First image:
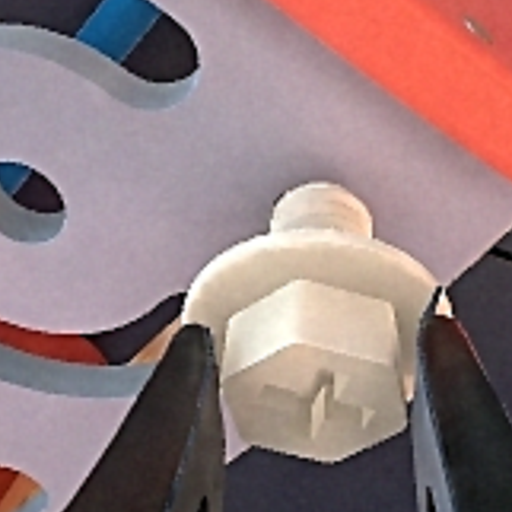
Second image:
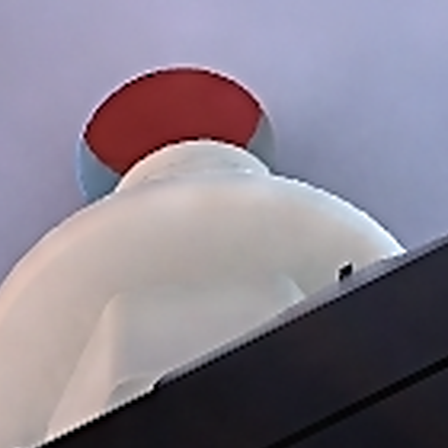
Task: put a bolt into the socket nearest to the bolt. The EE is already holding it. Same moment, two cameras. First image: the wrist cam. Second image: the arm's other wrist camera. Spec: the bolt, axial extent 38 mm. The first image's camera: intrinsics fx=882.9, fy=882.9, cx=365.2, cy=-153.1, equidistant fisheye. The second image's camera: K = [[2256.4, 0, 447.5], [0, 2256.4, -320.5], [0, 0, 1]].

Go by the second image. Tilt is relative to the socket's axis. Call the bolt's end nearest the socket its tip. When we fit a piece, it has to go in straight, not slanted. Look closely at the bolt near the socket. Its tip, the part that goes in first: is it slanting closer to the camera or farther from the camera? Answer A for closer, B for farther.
B
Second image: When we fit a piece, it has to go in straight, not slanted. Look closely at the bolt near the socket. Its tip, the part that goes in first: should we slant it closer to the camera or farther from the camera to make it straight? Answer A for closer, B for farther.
A
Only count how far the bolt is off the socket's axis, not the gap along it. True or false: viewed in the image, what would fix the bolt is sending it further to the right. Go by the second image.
False
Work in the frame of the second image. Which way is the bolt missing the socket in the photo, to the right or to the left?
It's missing it to the right.
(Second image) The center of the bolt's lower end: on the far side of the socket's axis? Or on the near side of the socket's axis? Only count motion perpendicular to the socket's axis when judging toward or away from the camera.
far side
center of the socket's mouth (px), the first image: (318,227)
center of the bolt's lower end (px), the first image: (319,214)
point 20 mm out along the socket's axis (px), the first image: (312,310)
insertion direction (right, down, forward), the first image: [-0.01, -0.17, 0.99]
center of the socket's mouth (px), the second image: (177,157)
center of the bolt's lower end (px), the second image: (197,207)
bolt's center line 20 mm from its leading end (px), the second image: (210,342)
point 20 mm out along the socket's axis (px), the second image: (198,296)
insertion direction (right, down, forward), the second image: [-0.19, -0.30, 0.94]
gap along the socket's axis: 2.0 mm
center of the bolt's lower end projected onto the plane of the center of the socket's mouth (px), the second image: (195,194)
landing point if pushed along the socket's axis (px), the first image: (319,207)
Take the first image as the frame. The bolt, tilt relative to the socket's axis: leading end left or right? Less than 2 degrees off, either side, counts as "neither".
neither
